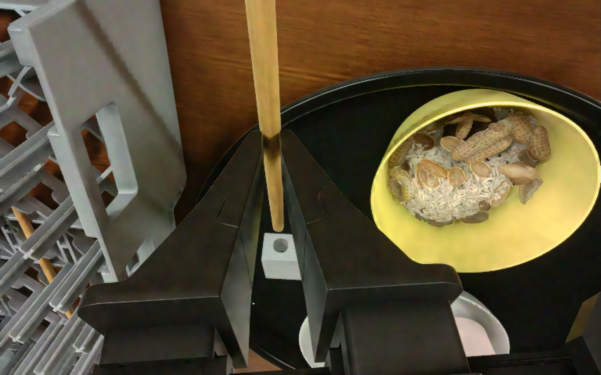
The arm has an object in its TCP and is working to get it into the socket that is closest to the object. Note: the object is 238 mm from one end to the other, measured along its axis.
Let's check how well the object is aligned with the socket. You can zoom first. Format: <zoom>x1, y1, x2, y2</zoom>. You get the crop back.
<zoom>230, 200, 330, 300</zoom>
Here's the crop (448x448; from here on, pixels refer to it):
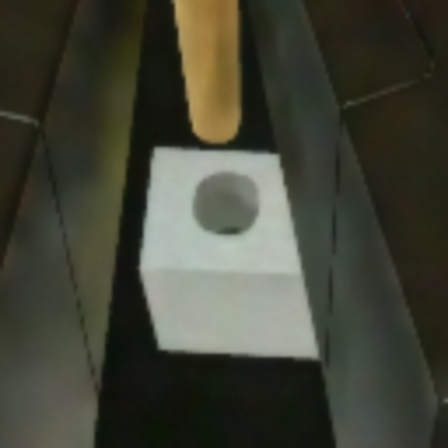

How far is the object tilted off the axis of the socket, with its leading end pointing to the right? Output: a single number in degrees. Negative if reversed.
-1

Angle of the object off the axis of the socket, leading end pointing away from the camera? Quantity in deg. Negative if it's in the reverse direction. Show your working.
Leading end at (216, 122)
30 mm back along its center line: (211, 60)
If it were straight, that would be at (203, 20)
The difference has a component of 38.2 px nearer to the camera
At about 6.7 px/mm, that's 38.2 / 6.7 = 5.7 mm
Its tail end leans asin(5.7 / 30) = 11° that way, so its leading end points further from the camera
Answer: +11

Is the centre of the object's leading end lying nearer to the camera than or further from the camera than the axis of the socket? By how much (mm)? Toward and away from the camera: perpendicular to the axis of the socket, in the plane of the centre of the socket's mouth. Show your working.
Leading end at (216, 122), socket at (226, 203)
Gap along the axis ≈ 23.3 mm
Pushed straight in, it lands at (224, 188)
Its miss has a component of 15.0 px further from the camera
Scale that way ≈ 5.88 px/mm
Offset = 15.0 / 5.88 = 2.6 mm
Answer: 2.6 mm further

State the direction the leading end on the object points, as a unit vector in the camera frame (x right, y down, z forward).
[-0.03, 0.36, 0.93]

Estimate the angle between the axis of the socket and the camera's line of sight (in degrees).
24

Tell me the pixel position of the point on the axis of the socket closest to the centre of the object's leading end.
(218, 138)
